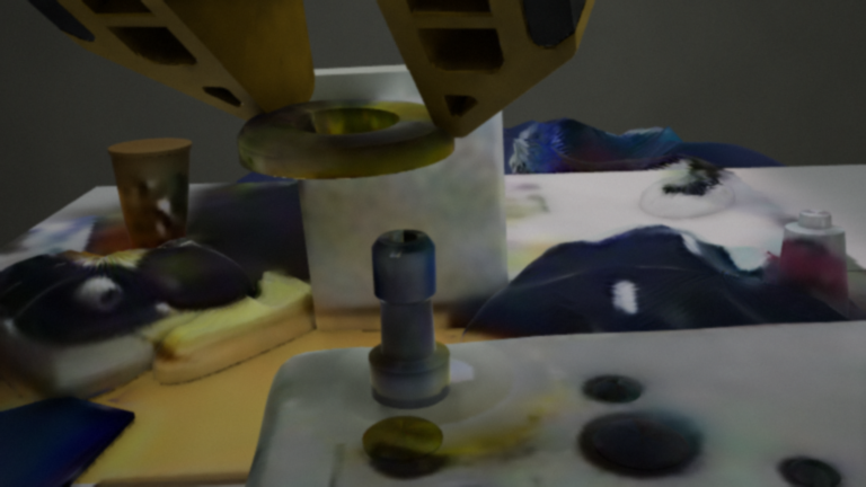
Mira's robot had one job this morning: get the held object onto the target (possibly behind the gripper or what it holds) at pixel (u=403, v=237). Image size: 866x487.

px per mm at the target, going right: 5.7
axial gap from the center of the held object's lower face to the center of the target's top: 15 mm
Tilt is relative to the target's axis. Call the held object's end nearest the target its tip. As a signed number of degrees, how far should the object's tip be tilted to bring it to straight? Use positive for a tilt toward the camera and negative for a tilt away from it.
+2°
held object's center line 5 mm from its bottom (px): (345, 123)
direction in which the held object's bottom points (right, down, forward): [0.03, 0.94, 0.34]
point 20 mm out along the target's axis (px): (399, 123)
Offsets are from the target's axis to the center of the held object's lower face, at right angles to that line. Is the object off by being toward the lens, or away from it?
Away from the lens, 2 mm.
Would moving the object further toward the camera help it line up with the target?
Yes
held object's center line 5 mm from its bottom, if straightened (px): (346, 123)
